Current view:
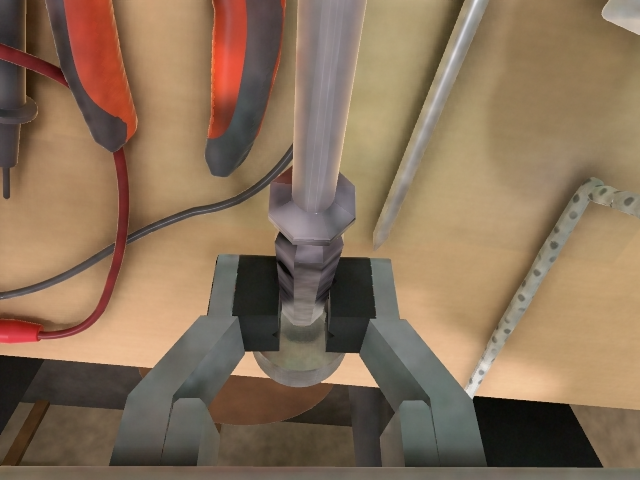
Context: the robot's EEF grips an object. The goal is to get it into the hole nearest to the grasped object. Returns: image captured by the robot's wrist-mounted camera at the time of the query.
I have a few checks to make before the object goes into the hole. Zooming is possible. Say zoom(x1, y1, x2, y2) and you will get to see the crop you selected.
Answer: zoom(200, 220, 370, 390)
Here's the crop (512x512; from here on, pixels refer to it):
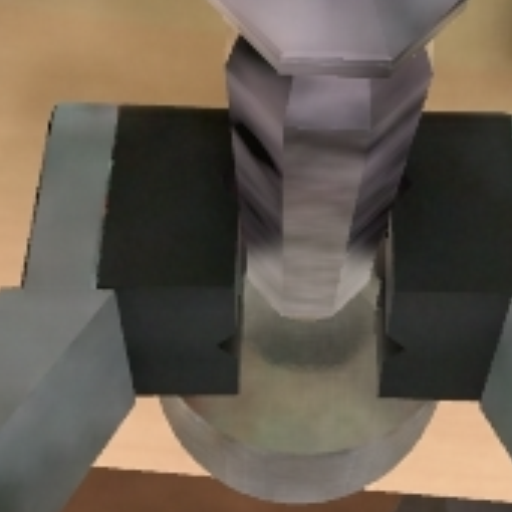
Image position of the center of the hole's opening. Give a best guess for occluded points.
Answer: [306, 286]
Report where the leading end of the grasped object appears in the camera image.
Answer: [307, 271]
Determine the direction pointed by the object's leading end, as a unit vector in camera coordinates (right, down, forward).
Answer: [-0.06, 0.36, 0.93]
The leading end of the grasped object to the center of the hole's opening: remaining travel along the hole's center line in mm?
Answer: 3.3 mm
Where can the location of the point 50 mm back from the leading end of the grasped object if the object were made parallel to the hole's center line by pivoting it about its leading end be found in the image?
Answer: [333, 6]
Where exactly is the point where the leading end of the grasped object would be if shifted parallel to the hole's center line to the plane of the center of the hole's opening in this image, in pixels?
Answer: [306, 282]
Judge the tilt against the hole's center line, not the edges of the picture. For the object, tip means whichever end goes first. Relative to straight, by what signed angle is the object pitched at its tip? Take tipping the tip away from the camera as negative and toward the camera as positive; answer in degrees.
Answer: -7.8°
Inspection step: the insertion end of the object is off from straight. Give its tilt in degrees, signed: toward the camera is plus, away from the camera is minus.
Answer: -7.8°
